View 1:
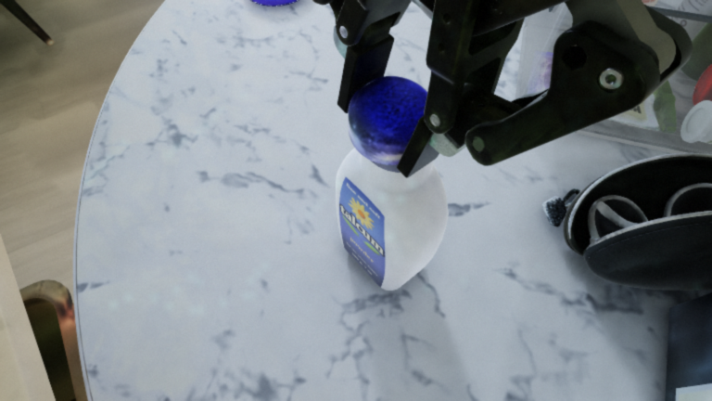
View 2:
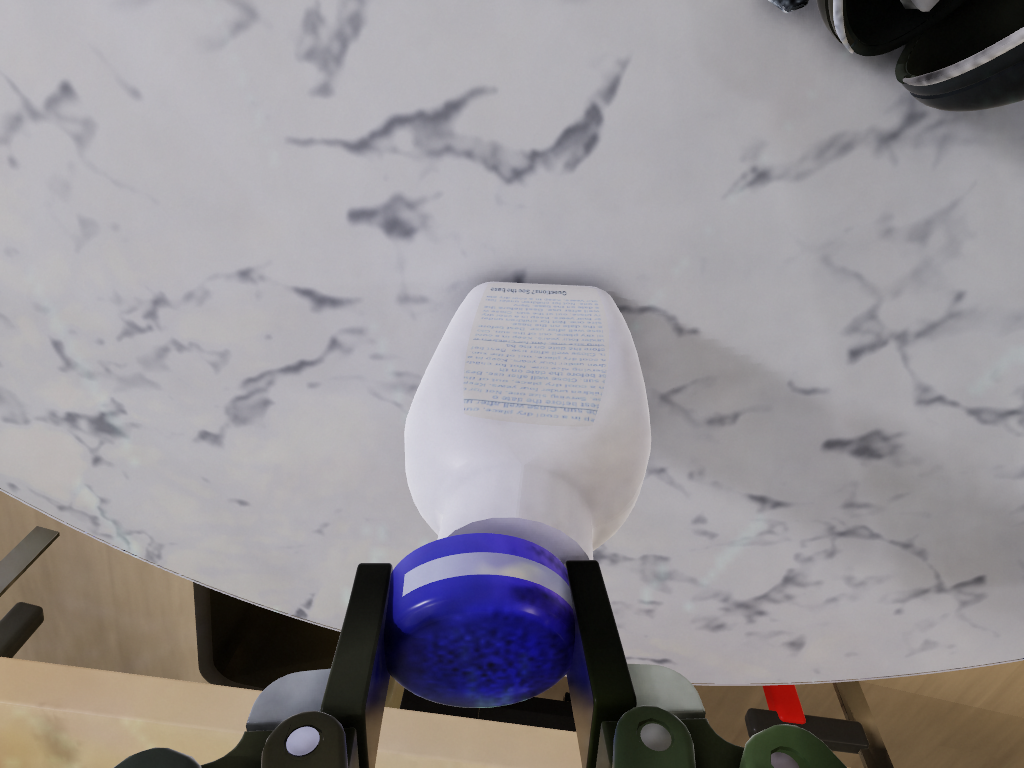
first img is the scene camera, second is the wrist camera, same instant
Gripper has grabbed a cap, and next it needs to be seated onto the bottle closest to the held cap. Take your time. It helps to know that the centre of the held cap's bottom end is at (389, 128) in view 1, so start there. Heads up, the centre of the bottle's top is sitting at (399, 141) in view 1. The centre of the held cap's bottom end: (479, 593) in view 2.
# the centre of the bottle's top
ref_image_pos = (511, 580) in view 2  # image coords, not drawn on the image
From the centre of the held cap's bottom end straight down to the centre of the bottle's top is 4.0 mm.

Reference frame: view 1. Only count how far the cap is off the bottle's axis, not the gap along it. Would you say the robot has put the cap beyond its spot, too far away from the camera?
Yes

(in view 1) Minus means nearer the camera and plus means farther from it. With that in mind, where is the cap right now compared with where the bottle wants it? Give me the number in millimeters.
+4.0 mm
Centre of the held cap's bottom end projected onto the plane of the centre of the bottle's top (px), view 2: (481, 579)
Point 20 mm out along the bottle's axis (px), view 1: (403, 113)
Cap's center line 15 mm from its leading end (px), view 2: (479, 657)
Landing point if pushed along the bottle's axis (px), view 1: (389, 133)
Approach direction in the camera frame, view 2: [0.07, -0.50, 0.87]

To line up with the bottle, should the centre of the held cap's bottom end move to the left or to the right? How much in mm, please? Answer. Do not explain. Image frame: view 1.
Right, 5.4 mm

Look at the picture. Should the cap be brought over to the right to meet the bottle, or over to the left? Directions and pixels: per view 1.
right
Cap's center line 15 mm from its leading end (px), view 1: (392, 110)

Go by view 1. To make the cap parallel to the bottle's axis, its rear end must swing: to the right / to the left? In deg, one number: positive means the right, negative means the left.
-1
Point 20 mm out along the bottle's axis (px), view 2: (504, 658)
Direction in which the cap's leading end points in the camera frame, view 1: [0.00, 0.36, 0.93]
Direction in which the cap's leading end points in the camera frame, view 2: [-0.04, -0.58, 0.81]

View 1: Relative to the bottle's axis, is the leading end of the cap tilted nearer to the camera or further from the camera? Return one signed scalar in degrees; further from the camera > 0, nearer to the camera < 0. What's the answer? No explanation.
9

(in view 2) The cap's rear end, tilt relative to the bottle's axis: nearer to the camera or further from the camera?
Further
